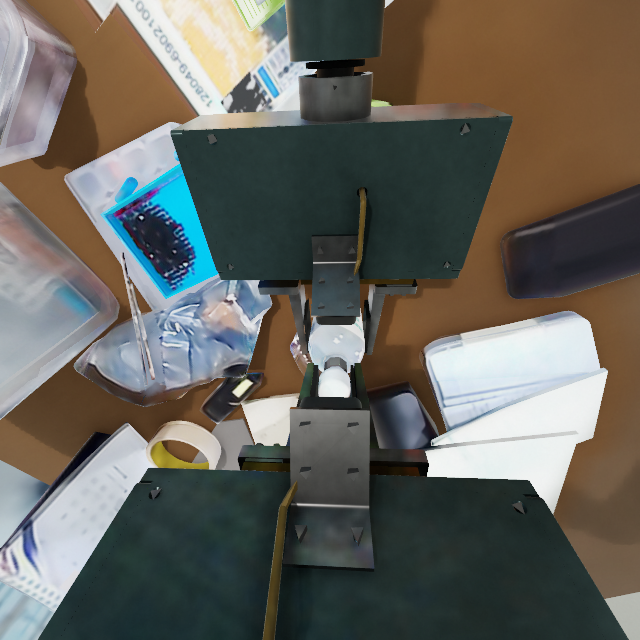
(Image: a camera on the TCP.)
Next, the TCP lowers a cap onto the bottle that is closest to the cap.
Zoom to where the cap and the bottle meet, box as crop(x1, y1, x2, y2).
crop(280, 330, 380, 430)
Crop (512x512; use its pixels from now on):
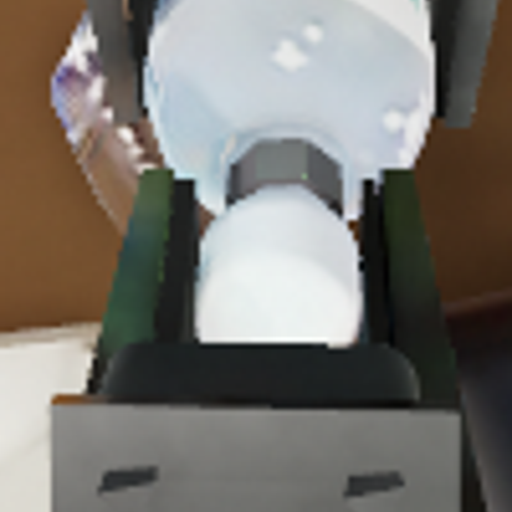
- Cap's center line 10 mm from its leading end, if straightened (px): (277, 315)
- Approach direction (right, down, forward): [0.06, -0.47, 0.88]
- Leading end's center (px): (278, 264)
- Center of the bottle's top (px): (284, 226)
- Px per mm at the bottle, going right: 7.3
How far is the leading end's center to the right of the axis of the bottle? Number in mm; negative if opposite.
-1
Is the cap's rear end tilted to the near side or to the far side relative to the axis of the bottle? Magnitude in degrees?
Near side, 7.9°
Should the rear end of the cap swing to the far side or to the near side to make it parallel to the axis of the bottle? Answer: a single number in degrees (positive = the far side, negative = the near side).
7.9
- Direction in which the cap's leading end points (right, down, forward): [0.07, -0.35, 0.94]
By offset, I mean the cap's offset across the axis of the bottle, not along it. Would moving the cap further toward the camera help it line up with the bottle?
Yes
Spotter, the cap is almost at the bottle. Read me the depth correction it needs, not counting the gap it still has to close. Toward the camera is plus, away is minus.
+3 mm
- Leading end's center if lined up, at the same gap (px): (284, 247)
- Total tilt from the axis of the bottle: 7.9°
